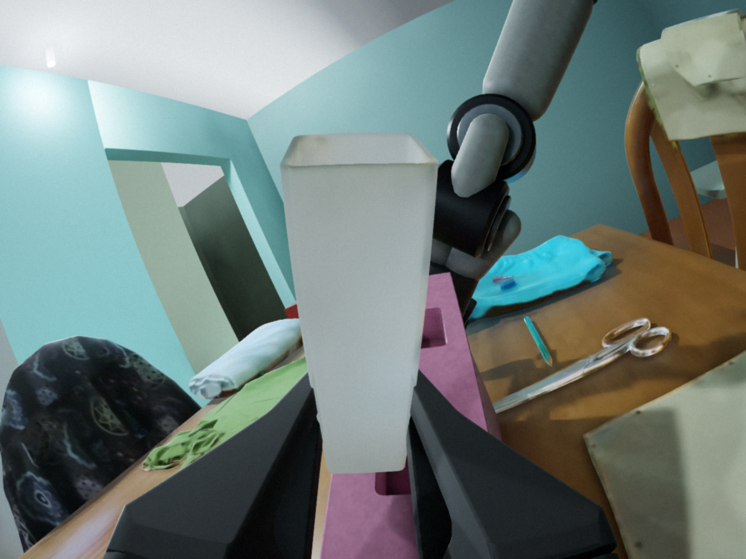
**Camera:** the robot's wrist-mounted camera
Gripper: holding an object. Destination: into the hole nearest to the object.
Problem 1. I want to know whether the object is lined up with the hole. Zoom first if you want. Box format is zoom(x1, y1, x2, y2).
zoom(110, 109, 560, 559)
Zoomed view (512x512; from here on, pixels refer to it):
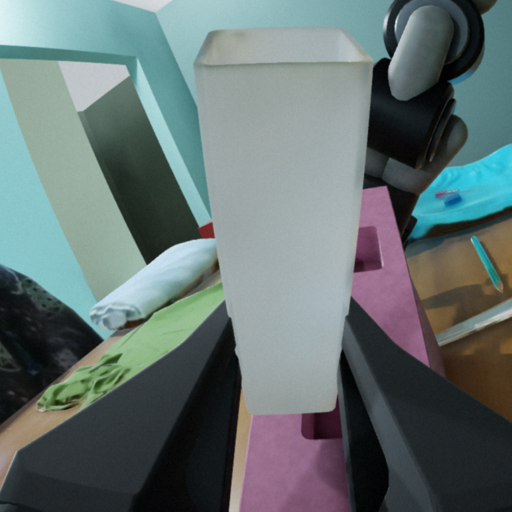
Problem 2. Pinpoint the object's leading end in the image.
[288, 377]
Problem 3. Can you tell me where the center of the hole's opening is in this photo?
[352, 393]
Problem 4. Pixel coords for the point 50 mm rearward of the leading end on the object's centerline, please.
[284, 267]
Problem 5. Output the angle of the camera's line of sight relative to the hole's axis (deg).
34.0°
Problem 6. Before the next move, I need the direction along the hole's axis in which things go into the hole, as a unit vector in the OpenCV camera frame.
[0.20, 0.85, 0.48]
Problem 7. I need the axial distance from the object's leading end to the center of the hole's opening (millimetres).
8 mm
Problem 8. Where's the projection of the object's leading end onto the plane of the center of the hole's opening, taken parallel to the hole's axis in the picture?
[293, 391]
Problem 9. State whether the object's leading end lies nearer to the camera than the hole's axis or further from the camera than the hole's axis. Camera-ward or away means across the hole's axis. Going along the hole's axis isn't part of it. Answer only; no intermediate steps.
further
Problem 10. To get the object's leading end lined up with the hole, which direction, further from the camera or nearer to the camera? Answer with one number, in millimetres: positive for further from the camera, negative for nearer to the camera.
-8
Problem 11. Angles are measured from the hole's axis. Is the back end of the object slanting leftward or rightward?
It slants rightward.
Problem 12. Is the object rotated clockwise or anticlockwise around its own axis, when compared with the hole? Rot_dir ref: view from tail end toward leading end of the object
anticlockwise
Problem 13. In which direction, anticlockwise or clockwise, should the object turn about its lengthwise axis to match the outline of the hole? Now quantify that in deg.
clockwise, 7.1°
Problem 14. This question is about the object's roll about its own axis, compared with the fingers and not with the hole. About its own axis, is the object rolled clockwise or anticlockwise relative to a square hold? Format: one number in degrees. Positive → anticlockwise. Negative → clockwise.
4.2
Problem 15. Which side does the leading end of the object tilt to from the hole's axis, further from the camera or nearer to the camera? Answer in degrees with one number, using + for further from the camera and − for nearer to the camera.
6.8
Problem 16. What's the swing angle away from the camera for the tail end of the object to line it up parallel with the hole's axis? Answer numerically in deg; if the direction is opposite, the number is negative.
6.8
